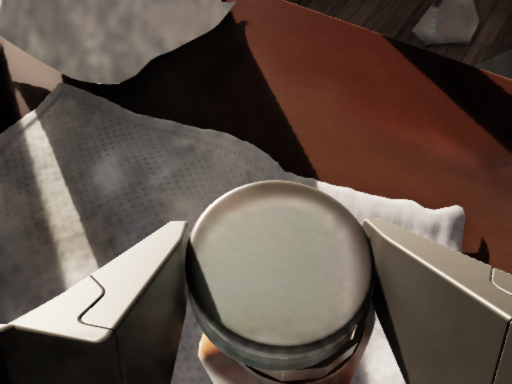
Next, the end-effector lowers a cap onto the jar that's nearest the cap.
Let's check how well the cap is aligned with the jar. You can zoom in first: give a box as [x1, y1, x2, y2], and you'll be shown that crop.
[110, 84, 410, 384]
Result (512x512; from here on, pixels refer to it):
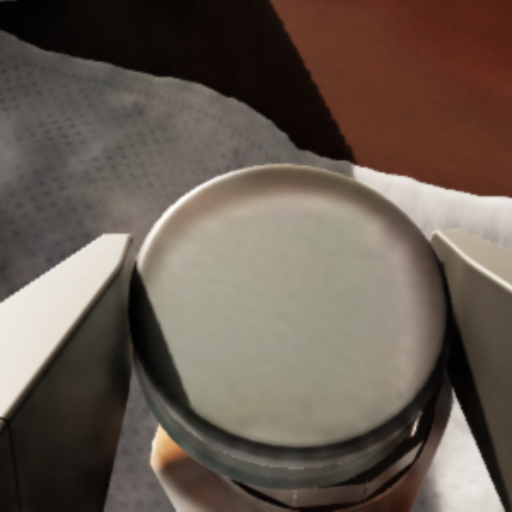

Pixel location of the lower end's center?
(283, 334)

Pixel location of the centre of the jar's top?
(313, 357)

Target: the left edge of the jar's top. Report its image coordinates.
(187, 344)

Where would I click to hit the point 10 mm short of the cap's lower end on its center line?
(290, 302)

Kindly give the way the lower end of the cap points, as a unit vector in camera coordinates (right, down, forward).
[-0.05, 0.57, 0.82]

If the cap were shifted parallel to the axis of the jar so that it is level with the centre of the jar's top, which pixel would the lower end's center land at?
(283, 340)

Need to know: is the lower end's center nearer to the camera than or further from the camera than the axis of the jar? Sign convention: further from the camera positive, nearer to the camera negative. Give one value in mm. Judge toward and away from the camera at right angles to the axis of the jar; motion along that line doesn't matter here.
+2.1

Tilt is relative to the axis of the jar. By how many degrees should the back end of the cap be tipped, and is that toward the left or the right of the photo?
4°, toward the left.

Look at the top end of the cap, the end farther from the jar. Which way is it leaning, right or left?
Right
